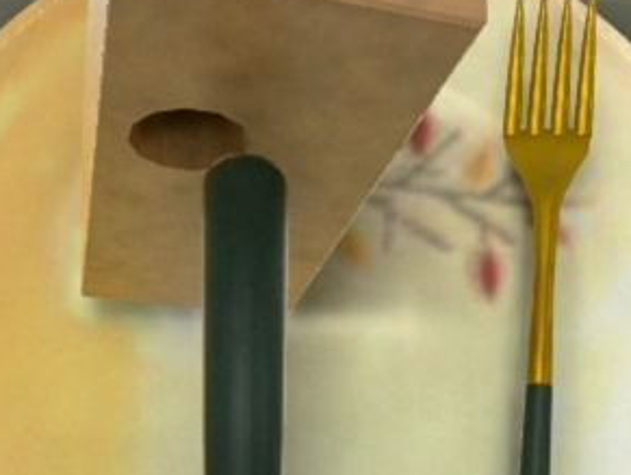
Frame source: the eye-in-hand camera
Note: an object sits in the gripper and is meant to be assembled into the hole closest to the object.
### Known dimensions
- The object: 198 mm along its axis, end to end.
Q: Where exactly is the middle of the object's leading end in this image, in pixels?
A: (245, 164)
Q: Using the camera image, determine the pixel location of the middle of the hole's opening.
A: (189, 141)
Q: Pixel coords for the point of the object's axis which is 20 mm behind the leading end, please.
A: (244, 285)
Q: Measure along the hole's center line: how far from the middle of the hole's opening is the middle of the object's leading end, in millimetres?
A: 5 mm
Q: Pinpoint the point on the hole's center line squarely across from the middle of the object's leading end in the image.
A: (189, 169)
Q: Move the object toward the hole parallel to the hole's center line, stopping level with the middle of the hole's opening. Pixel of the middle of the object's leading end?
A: (245, 135)
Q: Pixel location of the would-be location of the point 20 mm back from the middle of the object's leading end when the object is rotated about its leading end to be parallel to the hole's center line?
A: (246, 288)
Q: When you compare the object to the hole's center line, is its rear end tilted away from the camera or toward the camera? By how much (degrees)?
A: 3.5 deg toward
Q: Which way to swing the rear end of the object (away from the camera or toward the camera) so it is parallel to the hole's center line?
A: away
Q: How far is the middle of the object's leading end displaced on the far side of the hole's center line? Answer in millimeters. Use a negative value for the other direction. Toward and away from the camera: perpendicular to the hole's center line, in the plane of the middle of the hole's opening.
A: -2
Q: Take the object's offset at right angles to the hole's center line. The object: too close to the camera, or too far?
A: Too close
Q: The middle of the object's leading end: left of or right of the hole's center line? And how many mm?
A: 9 mm right
